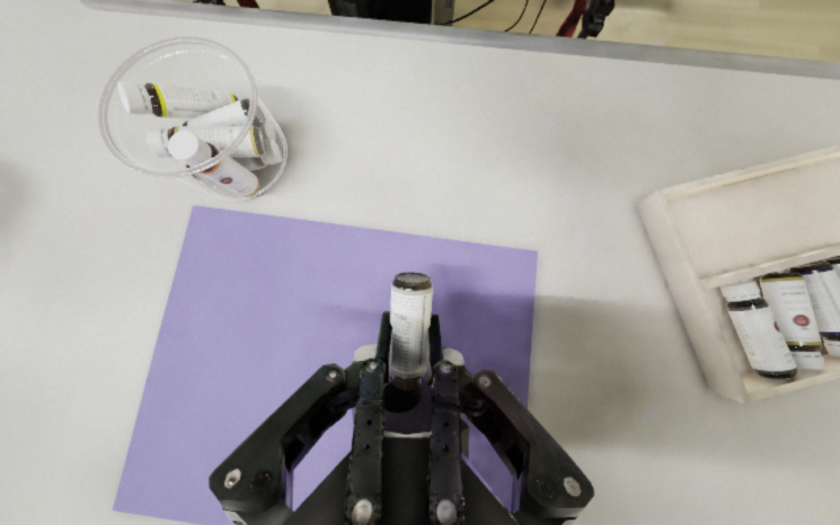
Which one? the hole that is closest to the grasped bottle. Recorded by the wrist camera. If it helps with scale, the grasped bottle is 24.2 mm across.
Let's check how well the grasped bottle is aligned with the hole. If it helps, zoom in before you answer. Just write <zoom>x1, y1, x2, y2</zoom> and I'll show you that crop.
<zoom>310, 250, 530, 470</zoom>
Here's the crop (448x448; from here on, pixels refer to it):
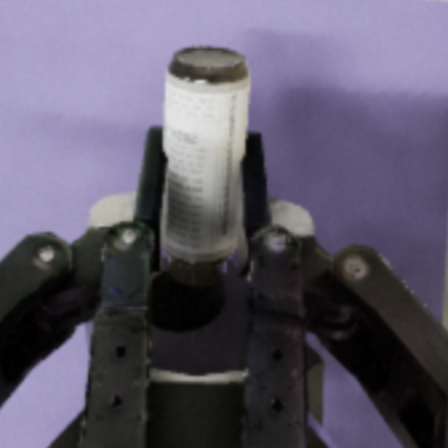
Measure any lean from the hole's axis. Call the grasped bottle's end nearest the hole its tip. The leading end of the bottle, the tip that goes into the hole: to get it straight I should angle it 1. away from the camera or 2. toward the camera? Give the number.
1
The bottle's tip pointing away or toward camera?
toward
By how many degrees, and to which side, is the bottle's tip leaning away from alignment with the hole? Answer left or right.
6 degrees, left
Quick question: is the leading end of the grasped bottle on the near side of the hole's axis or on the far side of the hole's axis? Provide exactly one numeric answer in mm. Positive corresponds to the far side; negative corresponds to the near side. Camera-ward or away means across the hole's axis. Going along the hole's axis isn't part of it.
-1
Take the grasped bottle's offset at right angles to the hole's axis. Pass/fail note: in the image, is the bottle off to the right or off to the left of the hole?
Off to the right
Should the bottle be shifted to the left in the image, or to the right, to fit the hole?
It should be shifted to the left.
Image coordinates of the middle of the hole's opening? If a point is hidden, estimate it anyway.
(183, 296)
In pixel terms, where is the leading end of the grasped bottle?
(197, 266)
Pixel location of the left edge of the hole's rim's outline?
(140, 301)
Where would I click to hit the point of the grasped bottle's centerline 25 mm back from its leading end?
(201, 196)
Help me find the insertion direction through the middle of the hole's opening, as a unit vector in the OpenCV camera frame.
[0.04, 0.95, 0.31]
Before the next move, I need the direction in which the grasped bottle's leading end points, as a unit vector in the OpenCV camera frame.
[-0.06, 0.97, 0.25]
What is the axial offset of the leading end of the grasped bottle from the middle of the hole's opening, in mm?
12 mm
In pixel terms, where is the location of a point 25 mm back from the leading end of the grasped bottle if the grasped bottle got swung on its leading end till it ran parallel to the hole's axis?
(193, 199)
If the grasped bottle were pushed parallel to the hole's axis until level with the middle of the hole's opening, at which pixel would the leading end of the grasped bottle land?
(199, 296)
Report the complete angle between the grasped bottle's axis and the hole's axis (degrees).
7 degrees
